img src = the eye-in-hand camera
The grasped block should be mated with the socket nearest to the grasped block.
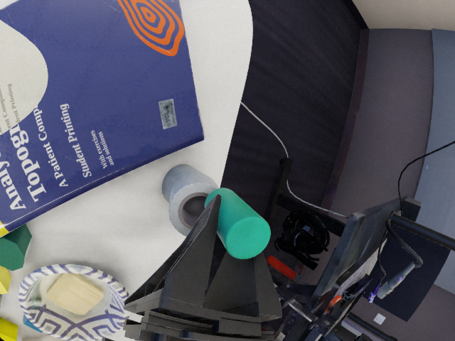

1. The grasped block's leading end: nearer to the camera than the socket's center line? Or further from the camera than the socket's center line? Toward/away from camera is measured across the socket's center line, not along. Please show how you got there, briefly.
Leading end at (221, 204), socket at (199, 212)
Gap along the axis ≈ 10.9 mm
Pushed straight in, it lands at (218, 200)
Its miss has a component of 4.2 px nearer to the camera
Scale that way ≈ 1.05 px/mm
Offset = 4.2 / 1.05 = 4.0 mm
=> Nearer
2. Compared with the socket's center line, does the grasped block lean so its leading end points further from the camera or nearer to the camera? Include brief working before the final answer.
Leading end at (221, 204)
50 mm back along its center line: (243, 230)
If it were straight, that would be at (237, 231)
The difference has a component of 1.9 px further from the camera
At about 1.35 px/mm, that's 1.9 / 1.35 = 1.4 mm
Its rear end leans asin(1.4 / 50) = 2° that way, so its leading end points nearer to the camera
=> Nearer
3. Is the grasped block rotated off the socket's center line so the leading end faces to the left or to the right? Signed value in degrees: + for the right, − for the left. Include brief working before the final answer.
Leading end at (221, 204)
50 mm back along its center line: (243, 230)
If it were straight, that would be at (237, 231)
The difference has a component of 6.1 px to the right
At about 1.6 px/mm, that's 6.1 / 1.6 = 3.8 mm
Its rear end leans asin(3.8 / 50) = 4° that way, so its leading end points to the left
=> -4
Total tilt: 5°
